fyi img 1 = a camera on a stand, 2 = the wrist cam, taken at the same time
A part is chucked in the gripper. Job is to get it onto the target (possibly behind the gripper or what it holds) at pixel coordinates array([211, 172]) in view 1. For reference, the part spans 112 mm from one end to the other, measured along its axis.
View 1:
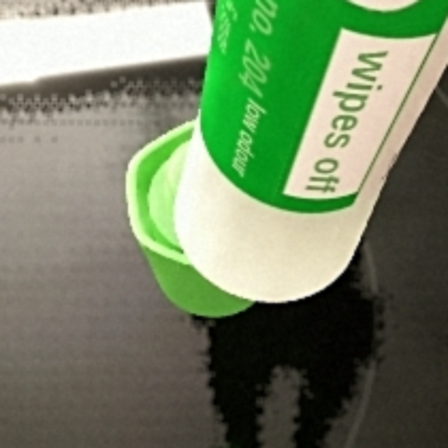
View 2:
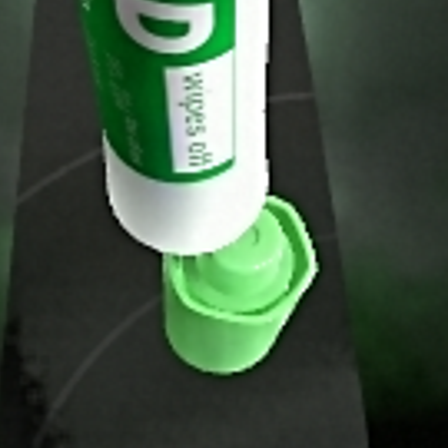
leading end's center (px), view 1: (269,219)
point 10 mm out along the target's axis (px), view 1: (209,128)
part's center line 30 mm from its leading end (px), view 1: (328,50)
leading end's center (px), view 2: (187,181)
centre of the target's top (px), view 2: (244,235)
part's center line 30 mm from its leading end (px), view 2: (178,57)
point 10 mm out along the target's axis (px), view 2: (254,196)
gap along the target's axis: 2.9 mm
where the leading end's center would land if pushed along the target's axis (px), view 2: (185,193)
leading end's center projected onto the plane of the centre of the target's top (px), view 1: (268,229)
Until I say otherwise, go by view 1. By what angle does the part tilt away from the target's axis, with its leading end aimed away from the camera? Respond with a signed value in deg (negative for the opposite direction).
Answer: -3
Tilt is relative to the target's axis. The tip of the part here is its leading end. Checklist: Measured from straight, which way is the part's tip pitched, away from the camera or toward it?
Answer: The tip is pitched 3° toward the camera.
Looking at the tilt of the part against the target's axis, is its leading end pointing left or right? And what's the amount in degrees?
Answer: left, 7°
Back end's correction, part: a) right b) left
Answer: b
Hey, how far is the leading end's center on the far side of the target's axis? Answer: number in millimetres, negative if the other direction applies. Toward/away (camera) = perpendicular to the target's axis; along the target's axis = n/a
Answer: -6.6
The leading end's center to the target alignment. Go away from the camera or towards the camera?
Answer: away
